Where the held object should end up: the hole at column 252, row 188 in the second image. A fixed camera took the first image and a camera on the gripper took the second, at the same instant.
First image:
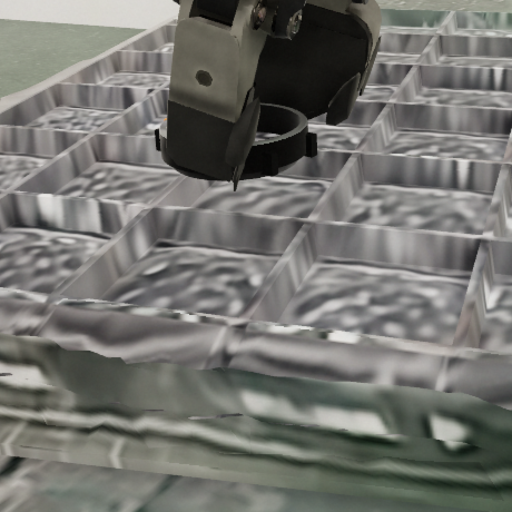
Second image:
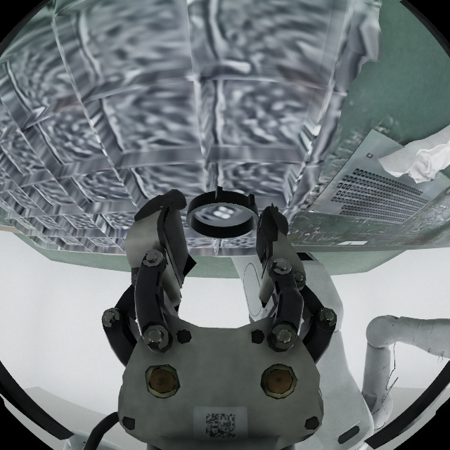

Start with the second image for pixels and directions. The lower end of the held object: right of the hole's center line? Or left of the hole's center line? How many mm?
Left, 22.3 mm
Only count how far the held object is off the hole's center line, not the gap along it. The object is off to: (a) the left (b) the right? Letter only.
a
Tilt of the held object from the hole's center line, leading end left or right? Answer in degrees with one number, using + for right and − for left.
1
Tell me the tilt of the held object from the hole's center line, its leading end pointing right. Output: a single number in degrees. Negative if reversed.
1
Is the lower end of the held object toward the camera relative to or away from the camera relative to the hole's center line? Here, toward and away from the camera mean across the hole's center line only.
Toward
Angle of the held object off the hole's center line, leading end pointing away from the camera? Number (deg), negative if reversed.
-1
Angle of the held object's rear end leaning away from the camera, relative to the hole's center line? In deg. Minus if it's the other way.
1
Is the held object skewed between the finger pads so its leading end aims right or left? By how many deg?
Right, 1°
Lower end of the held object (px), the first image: (235, 158)
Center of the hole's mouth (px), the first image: (191, 256)
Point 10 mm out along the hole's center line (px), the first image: (188, 226)
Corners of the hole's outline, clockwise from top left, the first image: (59, 295), (153, 207), (305, 222), (239, 318)
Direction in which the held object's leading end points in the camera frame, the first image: [0.04, 0.93, 0.36]
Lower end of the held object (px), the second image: (222, 208)
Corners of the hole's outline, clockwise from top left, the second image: (207, 162), (301, 164), (284, 208), (212, 208)
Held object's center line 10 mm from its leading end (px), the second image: (222, 221)
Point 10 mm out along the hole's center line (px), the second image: (253, 198)
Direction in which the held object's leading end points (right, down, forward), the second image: [0.01, -0.88, 0.48]
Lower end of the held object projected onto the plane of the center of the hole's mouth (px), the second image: (222, 181)
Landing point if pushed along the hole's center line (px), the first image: (239, 228)
